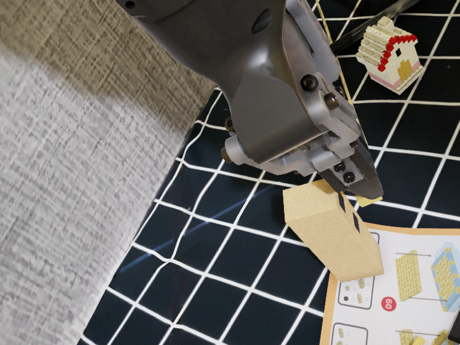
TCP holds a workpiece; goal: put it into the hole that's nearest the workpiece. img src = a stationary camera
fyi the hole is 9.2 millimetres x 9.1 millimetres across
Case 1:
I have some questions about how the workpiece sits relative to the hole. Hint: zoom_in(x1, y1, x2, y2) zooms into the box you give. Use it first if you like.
zoom_in(300, 130, 400, 230)
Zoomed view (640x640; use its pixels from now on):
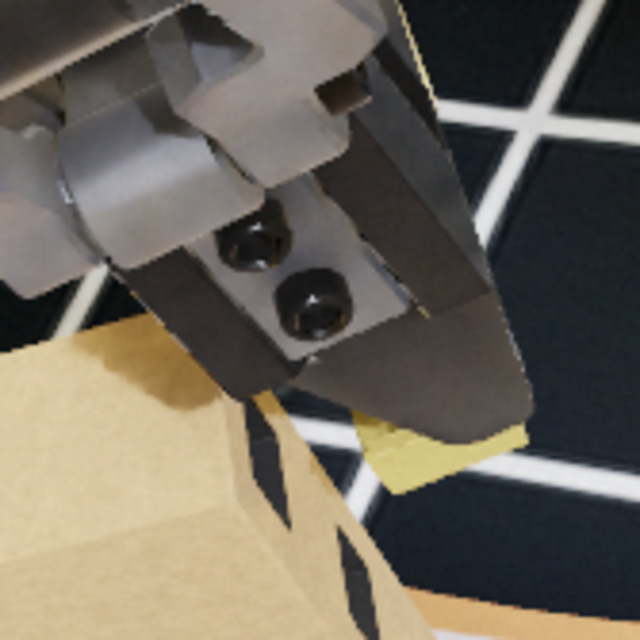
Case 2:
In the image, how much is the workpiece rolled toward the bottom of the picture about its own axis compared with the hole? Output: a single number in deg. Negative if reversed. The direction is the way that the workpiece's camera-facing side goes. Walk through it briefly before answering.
Across its leading end, its midline runs from [356, 398] to [375, 474]
Matched to the hole, that would run from [355, 397] to [376, 475]
So it's rolled about 2° toward the top of the picture
Final answer: -2
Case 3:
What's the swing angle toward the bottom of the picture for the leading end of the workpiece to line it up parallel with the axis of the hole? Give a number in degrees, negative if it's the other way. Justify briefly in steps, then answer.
Leading end at [365, 435]
10 mm back along its center line: [480, 390]
If it were straight, that would be at [486, 404]
The difference has a component of 15.1 px toward the top of the picture
At about 12.5 px/mm, that's 15.1 / 12.5 = 1.2 mm
Its tail end leans asin(1.2 / 10) = 7° that way, so its leading end points toward the bottom of the picture
Final answer: -7
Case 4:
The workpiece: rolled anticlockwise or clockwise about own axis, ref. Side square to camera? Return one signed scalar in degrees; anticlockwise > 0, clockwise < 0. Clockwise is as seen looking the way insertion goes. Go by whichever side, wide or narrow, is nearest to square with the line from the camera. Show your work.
Across its leading end, its midline runs from [356, 398] to [375, 474]
Square to the camera, that would run from [347, 392] to [384, 479]
So it's rolled about 35° clockwise
Final answer: -35
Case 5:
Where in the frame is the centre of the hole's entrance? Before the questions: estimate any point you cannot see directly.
[265, 457]
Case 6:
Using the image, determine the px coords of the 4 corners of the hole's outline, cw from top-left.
[240, 384], [276, 436], [290, 529], [254, 478]
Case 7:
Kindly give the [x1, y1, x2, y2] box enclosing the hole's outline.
[240, 384, 290, 529]
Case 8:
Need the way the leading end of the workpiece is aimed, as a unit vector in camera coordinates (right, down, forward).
[-0.83, 0.39, 0.40]
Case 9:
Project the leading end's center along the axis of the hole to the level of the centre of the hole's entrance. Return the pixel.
[266, 462]
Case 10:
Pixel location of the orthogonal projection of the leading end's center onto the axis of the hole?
[365, 431]
